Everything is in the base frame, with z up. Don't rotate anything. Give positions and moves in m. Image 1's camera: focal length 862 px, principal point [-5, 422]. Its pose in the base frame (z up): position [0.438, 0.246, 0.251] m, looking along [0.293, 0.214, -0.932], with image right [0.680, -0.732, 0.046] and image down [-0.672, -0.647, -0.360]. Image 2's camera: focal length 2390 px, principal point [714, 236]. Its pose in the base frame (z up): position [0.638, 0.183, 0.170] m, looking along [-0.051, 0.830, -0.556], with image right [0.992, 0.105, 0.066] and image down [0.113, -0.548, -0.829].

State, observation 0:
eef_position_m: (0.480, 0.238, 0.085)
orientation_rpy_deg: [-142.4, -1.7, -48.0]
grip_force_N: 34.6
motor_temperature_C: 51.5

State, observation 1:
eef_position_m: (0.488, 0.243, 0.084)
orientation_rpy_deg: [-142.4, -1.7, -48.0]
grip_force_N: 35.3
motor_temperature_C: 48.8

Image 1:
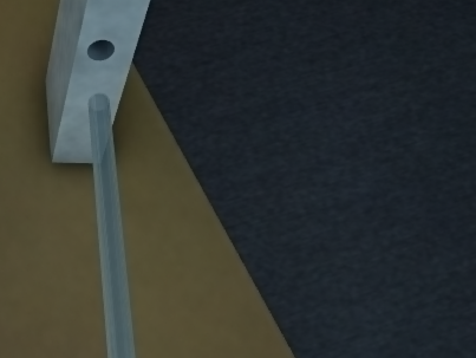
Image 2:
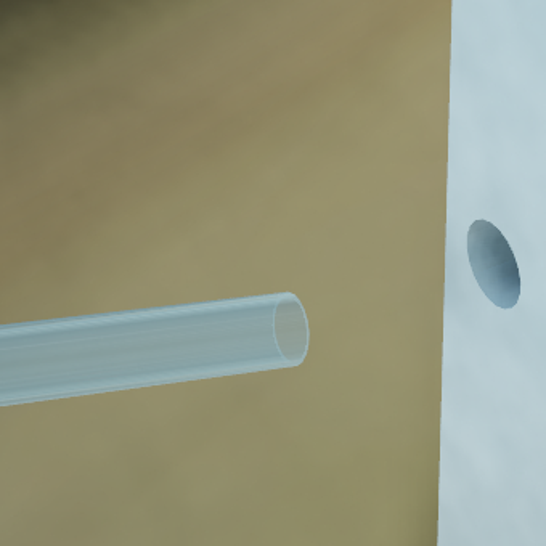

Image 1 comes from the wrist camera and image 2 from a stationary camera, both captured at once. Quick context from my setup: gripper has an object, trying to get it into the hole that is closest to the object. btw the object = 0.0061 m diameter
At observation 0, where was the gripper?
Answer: (0.480, 0.238, 0.085)

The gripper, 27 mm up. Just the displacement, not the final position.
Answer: (0.000, 0.000, 0.027)
